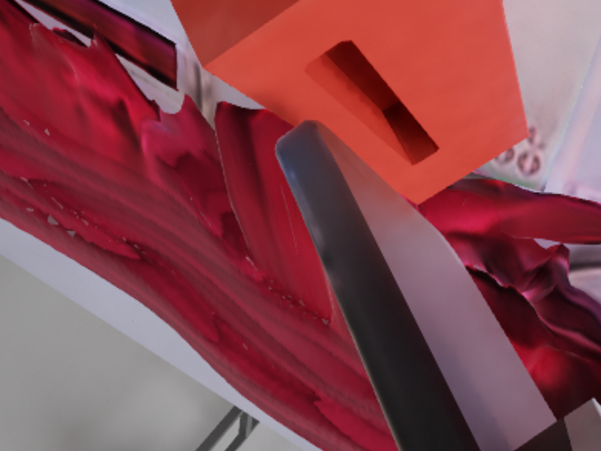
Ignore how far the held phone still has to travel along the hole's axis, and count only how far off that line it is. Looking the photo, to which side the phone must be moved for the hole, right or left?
Right

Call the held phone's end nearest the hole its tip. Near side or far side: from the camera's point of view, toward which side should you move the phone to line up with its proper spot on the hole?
Far side

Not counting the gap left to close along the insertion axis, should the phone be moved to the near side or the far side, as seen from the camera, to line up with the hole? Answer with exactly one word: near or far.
far

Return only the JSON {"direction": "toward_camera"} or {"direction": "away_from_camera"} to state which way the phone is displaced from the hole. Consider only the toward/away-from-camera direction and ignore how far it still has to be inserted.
{"direction": "toward_camera"}

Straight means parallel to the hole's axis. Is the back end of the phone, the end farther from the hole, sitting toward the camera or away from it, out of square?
Toward the camera
